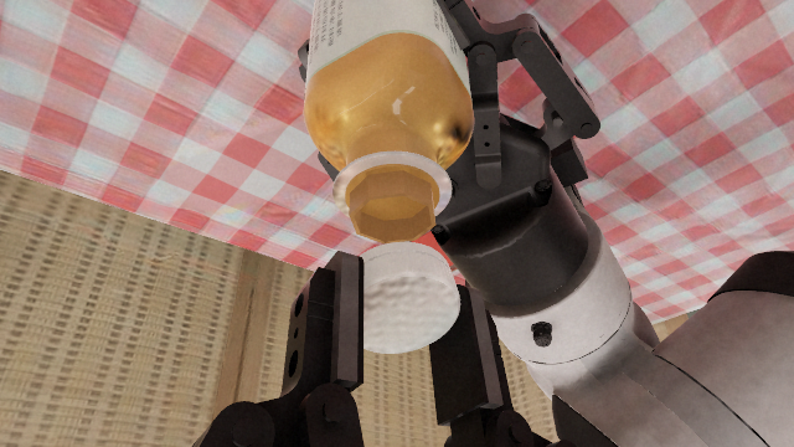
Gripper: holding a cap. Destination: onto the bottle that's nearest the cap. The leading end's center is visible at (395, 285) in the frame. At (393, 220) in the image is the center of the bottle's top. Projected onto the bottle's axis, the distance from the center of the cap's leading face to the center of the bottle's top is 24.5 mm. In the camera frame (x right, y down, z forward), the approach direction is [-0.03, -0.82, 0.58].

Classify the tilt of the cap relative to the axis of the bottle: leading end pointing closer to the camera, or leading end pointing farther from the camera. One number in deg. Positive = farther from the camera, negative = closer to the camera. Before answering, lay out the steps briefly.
If it were straight, the cap would be seen about 62° from end-on
It's seen about 47° from end-on
Its back end leans 62 - 47 = 15° closer to the camera, so its leading end points farther from the camera
=> 15

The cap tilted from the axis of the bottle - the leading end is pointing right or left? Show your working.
Leading end at (395, 285)
10 mm back along its center line: (401, 309)
If it were straight, that would be at (396, 314)
The difference has a component of 5.1 px right
At about 3.36 px/mm, that's 5.1 / 3.36 = 1.5 mm
Its back end leans asin(1.5 / 10) = 9° that way, so its leading end points left
=> Left

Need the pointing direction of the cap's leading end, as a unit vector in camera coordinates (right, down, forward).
[-0.17, -0.61, 0.77]

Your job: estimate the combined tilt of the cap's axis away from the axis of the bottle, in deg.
18 deg
